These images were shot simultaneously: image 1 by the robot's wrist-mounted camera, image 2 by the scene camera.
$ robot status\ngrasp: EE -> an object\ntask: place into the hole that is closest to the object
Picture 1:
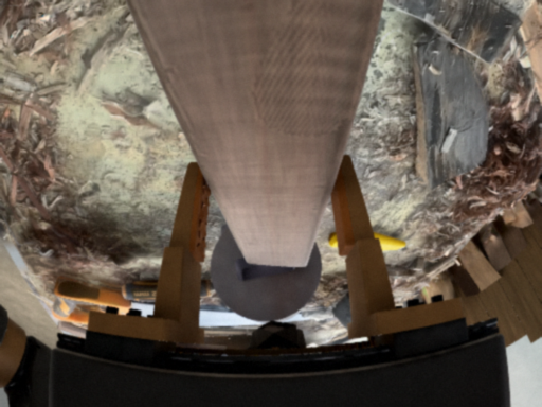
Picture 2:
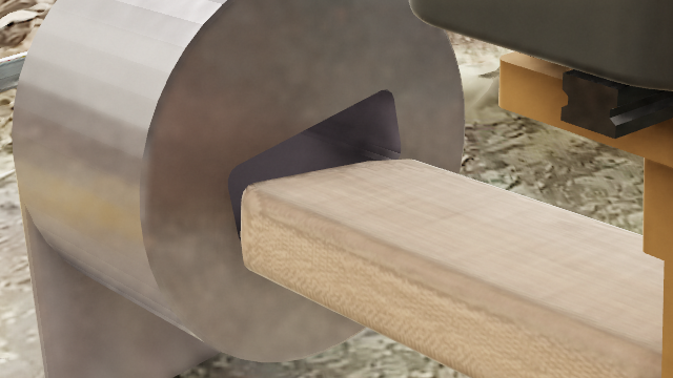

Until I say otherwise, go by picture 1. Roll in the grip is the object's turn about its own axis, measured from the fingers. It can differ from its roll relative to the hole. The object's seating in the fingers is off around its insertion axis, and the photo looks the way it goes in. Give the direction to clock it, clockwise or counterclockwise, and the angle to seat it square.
counterclockwise, 6°
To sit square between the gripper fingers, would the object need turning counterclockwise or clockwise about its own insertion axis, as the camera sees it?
Counterclockwise
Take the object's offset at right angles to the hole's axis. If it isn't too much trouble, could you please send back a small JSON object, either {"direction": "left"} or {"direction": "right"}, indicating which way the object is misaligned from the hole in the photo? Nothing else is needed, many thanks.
{"direction": "right"}
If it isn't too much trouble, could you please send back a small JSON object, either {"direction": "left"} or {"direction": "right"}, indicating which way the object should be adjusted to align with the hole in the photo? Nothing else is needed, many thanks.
{"direction": "left"}
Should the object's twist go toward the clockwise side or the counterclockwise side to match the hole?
counterclockwise
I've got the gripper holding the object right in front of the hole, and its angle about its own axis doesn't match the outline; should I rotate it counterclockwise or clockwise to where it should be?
Rotate it 16° counterclockwise.
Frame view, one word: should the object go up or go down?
down
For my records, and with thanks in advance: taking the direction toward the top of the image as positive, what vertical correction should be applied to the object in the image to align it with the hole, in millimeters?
-3.5 mm
